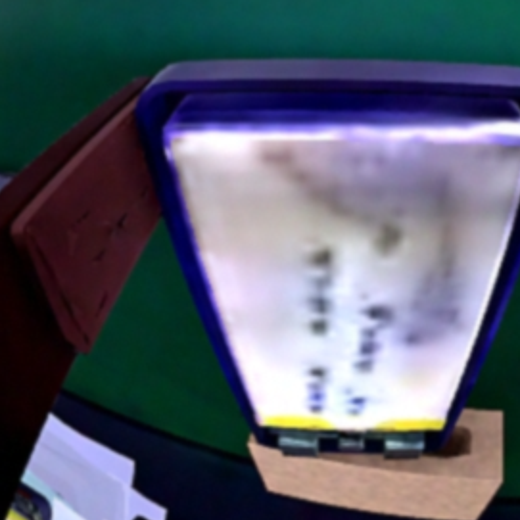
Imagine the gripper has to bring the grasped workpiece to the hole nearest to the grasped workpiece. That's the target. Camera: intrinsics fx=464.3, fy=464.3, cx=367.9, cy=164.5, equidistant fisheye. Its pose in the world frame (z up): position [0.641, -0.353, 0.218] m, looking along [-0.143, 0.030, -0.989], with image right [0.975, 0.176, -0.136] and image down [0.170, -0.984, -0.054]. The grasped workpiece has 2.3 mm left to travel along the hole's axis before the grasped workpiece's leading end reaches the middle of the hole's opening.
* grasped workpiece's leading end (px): (351, 444)
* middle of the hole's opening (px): (381, 433)
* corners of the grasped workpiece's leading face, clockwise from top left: (271, 426), (431, 430), (433, 458), (268, 454)
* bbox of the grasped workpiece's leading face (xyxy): [268, 426, 433, 458]
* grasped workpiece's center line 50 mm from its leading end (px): (349, 383)
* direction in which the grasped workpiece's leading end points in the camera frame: [-0.02, 0.81, 0.58]
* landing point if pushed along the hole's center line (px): (351, 447)

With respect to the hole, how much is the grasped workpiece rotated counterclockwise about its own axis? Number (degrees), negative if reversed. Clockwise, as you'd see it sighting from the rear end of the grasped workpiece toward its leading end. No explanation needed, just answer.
10

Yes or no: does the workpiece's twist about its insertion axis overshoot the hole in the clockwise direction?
No

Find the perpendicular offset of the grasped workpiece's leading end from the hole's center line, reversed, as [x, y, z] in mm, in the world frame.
[9.3, 4.9, -6.6]

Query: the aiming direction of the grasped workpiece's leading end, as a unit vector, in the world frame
[0.03, -0.79, -0.62]

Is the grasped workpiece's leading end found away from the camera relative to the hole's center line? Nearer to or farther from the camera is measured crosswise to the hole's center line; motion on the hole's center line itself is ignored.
no

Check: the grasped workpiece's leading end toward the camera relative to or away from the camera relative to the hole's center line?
toward

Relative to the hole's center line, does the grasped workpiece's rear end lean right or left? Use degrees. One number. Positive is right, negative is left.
1

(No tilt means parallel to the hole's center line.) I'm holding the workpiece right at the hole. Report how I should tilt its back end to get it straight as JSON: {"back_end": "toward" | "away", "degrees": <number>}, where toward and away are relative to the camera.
{"back_end": "away", "degrees": 6}

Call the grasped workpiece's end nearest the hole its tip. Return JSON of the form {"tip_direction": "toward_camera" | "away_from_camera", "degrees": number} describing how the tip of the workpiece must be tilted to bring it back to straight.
{"tip_direction": "toward_camera", "degrees": 6}

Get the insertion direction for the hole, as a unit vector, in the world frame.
[0.06, -0.85, -0.53]
